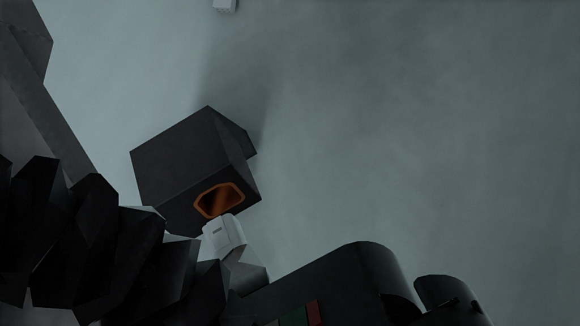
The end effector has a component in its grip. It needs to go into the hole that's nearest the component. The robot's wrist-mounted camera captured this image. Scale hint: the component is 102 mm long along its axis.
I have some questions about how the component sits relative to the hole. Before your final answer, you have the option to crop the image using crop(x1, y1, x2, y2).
crop(170, 150, 270, 250)
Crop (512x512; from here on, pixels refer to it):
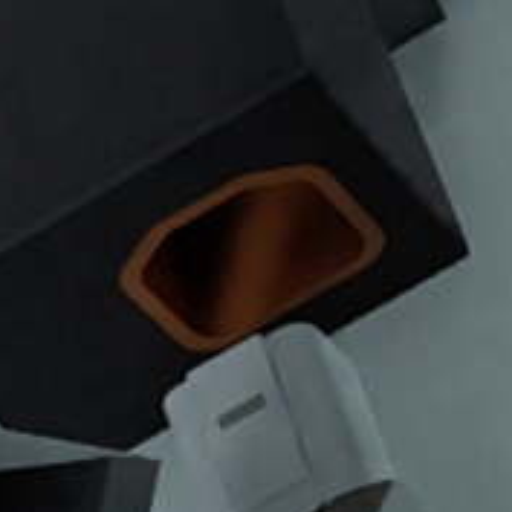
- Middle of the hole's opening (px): (254, 260)
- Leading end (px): (259, 385)
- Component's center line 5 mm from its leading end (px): (284, 455)
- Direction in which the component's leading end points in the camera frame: [-0.34, -0.73, 0.60]
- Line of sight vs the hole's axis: 51°
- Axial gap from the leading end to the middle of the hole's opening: 7 mm
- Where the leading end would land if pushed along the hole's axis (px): (226, 288)
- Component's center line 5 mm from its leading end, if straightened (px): (282, 452)
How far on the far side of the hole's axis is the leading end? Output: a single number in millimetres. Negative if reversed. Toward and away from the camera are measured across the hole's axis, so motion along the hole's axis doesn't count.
2
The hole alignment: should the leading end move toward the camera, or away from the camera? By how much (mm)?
Toward, 2 mm
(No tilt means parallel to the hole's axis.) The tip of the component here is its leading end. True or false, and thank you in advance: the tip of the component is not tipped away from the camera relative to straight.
True
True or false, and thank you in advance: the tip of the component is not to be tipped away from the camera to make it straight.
False
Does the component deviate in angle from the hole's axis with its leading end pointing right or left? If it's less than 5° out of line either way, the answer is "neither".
neither
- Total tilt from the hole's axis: 3°
